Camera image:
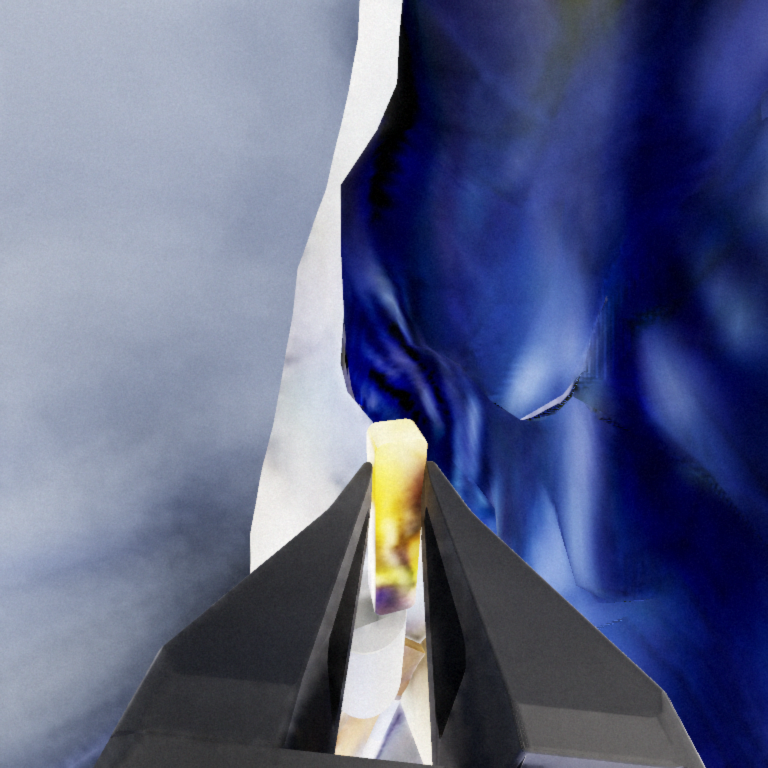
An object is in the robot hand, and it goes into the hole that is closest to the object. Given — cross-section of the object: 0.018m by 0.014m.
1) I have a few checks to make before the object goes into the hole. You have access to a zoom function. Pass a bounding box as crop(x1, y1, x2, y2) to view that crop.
crop(300, 480, 560, 740)
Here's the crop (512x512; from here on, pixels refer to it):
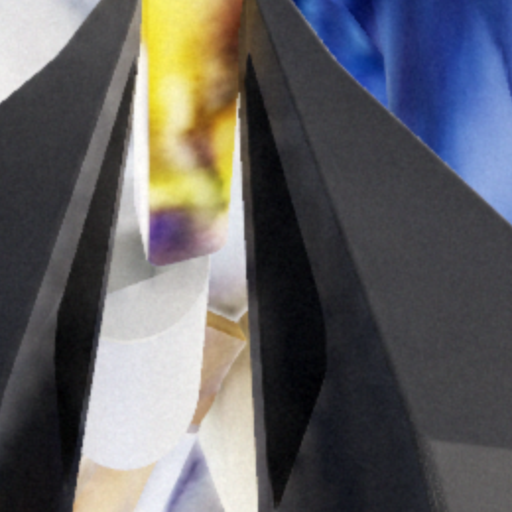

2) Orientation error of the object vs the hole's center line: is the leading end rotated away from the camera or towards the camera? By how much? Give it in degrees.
1° away

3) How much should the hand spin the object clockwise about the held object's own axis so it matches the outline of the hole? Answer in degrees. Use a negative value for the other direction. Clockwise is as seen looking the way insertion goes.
-7

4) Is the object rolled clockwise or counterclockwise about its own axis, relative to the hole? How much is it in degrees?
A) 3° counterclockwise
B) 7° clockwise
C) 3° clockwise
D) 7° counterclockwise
B

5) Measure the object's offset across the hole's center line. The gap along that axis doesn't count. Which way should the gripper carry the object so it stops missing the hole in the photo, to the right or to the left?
It should carry it to the left.

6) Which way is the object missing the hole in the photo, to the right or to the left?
It's missing it to the right.

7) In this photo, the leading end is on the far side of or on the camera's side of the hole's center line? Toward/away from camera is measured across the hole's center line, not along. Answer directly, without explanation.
Camera's side

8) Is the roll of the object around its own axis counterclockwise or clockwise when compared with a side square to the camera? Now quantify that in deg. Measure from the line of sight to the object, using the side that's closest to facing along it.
17° counterclockwise
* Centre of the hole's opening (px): (129, 249)
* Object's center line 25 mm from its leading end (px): (182, 151)
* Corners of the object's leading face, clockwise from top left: (137, 209), (205, 193), (224, 253), (151, 272)
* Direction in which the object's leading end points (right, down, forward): [-0.01, 0.92, 0.40]

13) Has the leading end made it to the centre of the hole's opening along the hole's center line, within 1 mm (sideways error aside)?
No
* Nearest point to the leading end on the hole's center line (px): (130, 198)
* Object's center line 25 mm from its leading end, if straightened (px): (184, 149)
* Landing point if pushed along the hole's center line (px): (176, 283)
